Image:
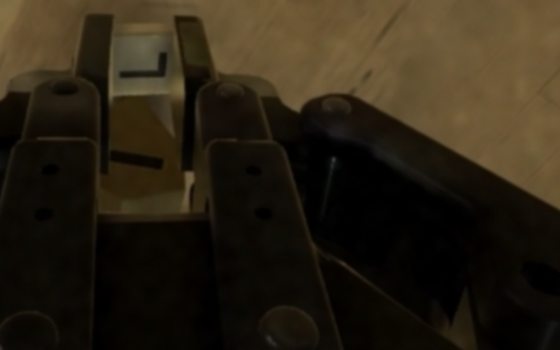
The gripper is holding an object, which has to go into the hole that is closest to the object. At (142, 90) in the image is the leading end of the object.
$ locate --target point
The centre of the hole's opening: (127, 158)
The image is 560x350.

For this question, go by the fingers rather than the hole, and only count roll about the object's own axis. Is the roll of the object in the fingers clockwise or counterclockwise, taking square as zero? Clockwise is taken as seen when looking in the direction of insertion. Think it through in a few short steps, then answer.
Across its leading end, its midline runs from (104, 92) to (178, 89)
Square in the fingers, that would run from (104, 90) to (178, 91)
So it's rolled about 6° counterclockwise
Final answer: Counterclockwise
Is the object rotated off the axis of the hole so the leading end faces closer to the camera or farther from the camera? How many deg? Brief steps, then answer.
Leading end at (142, 90)
10 mm back along its center line: (143, 58)
If it were straight, that would be at (149, 56)
The difference has a component of 3.0 px closer to the camera
At about 1.66 px/mm, that's 3.0 / 1.66 = 1.8 mm
Its rear end leans asin(1.8 / 10) = 10° that way, so its leading end points farther from the camera
Final answer: 10° farther
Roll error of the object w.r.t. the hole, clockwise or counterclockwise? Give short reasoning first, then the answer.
Across its leading end, its midline runs from (104, 92) to (178, 89)
Matched to the hole, that would run from (105, 88) to (178, 93)
So it's rolled about 10° counterclockwise
Final answer: Counterclockwise
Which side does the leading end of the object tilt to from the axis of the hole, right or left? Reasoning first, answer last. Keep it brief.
Leading end at (142, 90)
10 mm back along its center line: (143, 58)
If it were straight, that would be at (149, 56)
The difference has a component of 5.4 px left
At about 4.05 px/mm, that's 5.4 / 4.05 = 1.3 mm
Its rear end leans asin(1.3 / 10) = 7° that way, so its leading end points right
Final answer: Right
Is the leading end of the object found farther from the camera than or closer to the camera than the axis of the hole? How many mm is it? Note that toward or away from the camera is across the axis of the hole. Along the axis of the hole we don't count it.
4.8 mm closer
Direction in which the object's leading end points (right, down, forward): [-0.09, 0.80, 0.59]
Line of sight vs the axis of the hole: 57°
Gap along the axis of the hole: 24.0 mm
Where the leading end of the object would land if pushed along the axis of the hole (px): (125, 167)
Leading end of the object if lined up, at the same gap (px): (143, 82)
